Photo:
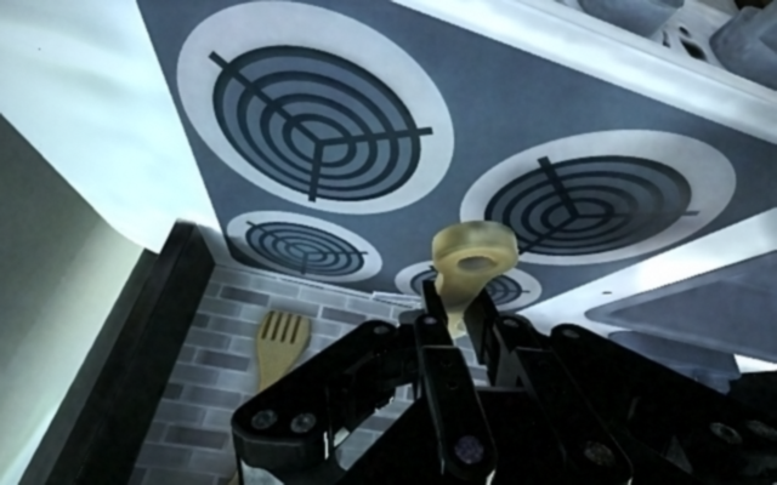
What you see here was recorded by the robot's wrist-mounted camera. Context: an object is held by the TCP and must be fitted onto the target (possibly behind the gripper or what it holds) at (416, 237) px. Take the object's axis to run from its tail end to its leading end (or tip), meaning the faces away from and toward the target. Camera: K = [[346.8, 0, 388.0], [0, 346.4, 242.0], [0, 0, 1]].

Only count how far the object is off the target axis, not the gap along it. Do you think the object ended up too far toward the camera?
Yes
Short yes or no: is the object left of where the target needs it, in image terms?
No
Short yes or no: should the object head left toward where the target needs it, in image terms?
Yes
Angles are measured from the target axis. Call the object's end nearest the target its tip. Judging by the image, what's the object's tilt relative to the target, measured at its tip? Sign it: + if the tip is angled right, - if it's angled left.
-7.1°
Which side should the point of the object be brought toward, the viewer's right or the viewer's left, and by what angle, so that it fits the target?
The viewer's right, 7.1°
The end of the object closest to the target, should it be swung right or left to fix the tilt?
It should be swung right.
